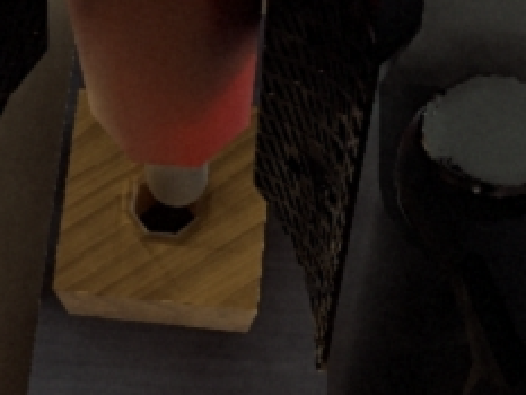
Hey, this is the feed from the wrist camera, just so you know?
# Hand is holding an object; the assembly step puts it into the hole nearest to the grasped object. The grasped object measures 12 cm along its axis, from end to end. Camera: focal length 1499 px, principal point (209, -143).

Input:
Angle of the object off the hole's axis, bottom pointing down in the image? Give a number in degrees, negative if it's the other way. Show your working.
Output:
Bottom at (177, 177)
50 mm back along its center line: (171, 62)
If it were straight, that would be at (175, 91)
The difference has a component of 29.0 px up in the image
At about 9.0 px/mm, that's 29.0 / 9.0 = 3.2 mm
Its top leans asin(3.2 / 50) = 4° that way, so its bottom points down in the image
=> 4
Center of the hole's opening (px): (165, 196)
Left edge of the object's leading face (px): (146, 177)
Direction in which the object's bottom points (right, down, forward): [-0.01, 0.44, 0.90]
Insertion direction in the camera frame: [-0.02, 0.38, 0.92]
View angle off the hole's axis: 10°
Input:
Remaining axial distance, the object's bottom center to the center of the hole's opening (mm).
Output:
Unclear from nearly end-on: probably 5 to 29 mm. A side view would help.
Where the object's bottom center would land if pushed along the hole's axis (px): (177, 195)
